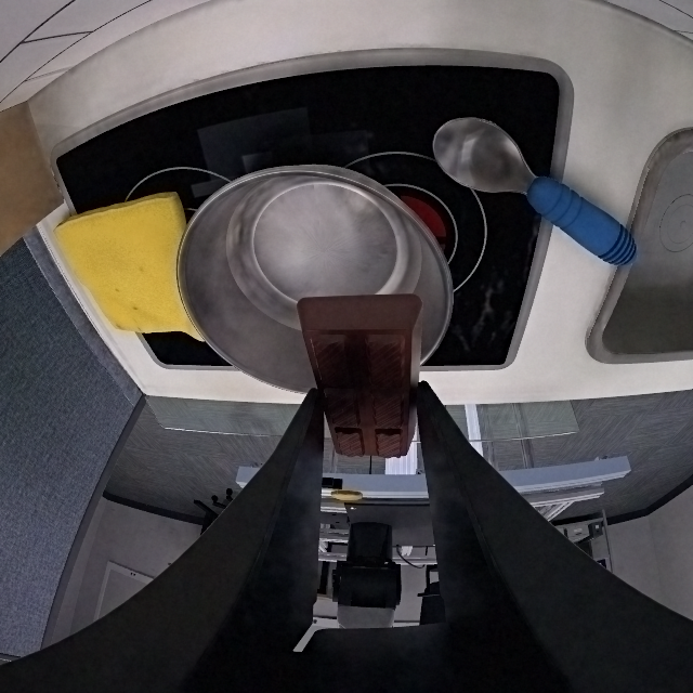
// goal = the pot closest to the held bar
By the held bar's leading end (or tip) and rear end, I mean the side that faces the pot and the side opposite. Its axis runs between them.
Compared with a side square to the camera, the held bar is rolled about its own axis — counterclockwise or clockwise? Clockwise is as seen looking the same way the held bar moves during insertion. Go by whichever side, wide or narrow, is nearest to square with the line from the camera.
Counterclockwise

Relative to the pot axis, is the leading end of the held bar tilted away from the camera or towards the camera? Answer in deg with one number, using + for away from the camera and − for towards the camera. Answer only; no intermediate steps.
1

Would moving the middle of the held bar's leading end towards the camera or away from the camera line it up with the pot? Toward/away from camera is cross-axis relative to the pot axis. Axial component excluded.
Away

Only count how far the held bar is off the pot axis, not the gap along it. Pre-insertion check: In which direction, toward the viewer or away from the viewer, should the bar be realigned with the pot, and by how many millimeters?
Away from the viewer, 3.9 mm
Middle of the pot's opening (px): (308, 310)
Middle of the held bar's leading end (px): (367, 379)
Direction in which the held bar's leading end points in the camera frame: [0.09, -0.71, 0.70]
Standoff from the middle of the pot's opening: 34.4 mm
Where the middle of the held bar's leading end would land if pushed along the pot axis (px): (371, 312)
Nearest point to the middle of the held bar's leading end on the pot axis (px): (291, 375)
